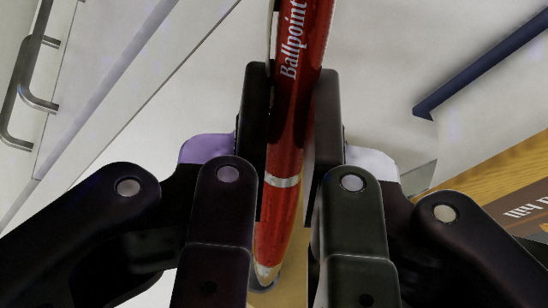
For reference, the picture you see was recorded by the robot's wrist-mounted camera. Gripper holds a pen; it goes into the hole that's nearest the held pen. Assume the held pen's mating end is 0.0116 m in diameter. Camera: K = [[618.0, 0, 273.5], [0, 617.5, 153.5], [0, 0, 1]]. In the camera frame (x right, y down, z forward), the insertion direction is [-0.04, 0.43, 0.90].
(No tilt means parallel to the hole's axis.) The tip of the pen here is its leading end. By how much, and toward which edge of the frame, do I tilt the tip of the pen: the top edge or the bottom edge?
22° toward the top edge
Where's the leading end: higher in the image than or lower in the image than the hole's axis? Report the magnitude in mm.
lower, 3.7 mm
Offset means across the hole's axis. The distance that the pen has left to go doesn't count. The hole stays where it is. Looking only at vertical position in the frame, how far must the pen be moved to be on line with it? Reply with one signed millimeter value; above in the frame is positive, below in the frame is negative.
+3.7 mm
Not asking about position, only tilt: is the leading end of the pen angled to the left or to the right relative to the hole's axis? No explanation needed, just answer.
left
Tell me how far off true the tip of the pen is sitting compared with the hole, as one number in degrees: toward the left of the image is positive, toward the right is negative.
4°
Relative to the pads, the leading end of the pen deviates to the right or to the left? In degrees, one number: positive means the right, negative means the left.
-1
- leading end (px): (264, 282)
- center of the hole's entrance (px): (259, 272)
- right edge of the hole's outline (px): (277, 273)
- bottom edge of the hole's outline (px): (259, 290)
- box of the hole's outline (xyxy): [241, 255, 277, 290]
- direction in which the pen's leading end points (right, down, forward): [-0.10, 0.73, 0.67]
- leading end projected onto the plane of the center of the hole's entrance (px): (264, 283)
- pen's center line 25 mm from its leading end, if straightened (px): (266, 262)
